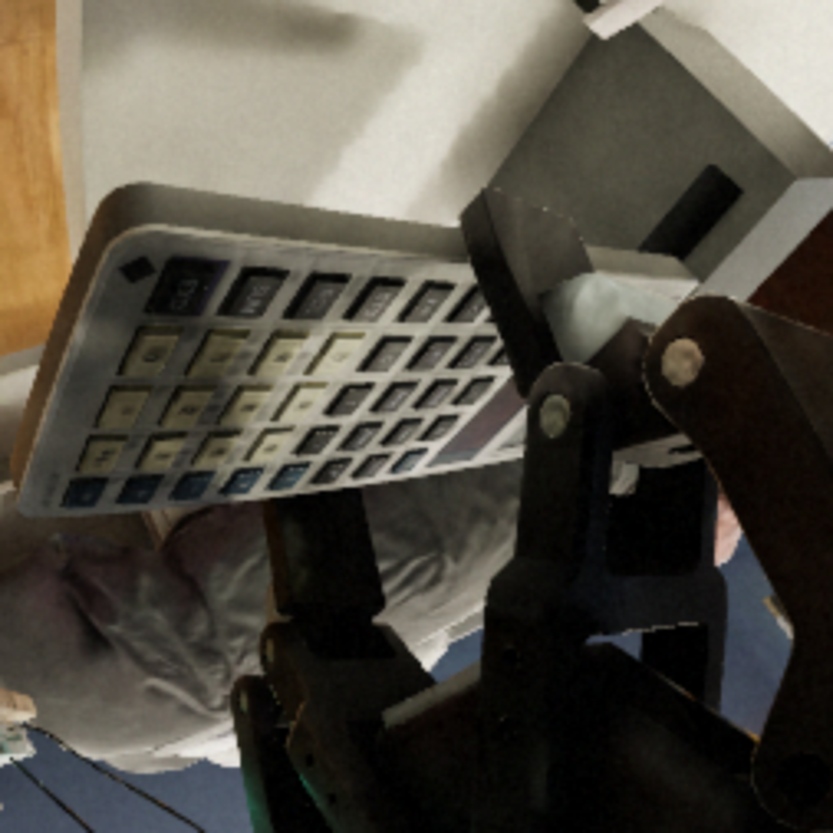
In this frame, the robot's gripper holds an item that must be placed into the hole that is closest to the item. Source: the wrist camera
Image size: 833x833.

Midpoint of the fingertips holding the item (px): [382, 322]
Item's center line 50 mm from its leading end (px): [457, 373]
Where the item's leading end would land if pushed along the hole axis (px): [667, 337]
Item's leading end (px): [596, 362]
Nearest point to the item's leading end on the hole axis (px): [576, 281]
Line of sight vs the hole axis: 32 deg

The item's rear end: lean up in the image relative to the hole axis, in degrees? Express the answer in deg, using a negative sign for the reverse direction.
8
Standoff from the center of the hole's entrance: 36 mm
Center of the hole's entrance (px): [649, 266]

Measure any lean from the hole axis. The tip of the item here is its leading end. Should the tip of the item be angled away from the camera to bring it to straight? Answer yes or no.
no

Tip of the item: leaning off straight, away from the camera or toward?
Away
